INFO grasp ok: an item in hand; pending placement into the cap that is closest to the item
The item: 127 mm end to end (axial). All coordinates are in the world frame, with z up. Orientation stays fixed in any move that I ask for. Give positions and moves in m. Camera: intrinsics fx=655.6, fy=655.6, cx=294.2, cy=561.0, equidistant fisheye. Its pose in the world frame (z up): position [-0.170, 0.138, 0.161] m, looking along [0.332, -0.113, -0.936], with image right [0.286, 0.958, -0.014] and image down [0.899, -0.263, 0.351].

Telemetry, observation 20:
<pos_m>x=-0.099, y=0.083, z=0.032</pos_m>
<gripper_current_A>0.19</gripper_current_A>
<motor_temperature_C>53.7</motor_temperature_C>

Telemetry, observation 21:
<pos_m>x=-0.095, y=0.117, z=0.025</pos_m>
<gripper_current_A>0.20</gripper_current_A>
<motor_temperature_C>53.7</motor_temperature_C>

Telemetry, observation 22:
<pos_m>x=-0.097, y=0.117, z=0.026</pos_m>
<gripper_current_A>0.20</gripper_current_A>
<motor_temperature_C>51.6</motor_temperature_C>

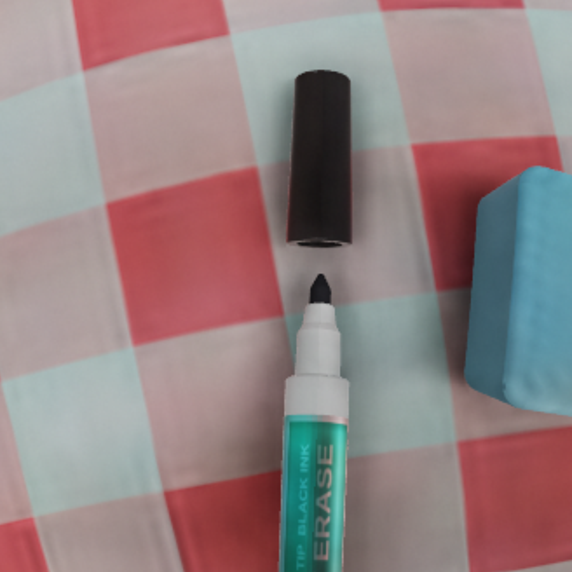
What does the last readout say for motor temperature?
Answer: 51.6 C
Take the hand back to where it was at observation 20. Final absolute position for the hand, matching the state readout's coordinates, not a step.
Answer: x=-0.099, y=0.083, z=0.032
